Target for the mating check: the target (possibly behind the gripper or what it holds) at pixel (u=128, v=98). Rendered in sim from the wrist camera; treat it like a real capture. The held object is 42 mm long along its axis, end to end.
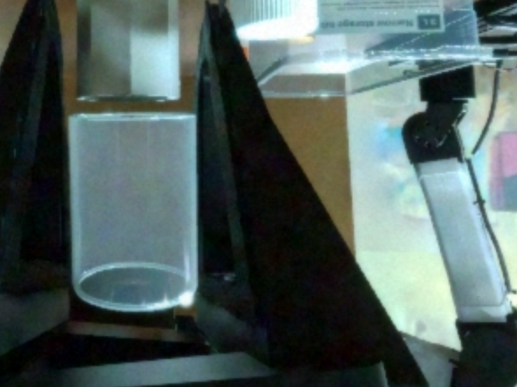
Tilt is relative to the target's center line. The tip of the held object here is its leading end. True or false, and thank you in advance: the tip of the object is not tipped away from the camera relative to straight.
True

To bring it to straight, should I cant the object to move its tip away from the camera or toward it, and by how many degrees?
Tip away from the camera, 4°

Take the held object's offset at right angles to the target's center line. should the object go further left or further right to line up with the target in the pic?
further left

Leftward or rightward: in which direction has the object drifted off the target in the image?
Rightward

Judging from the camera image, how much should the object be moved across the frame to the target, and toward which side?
1 mm toward the left
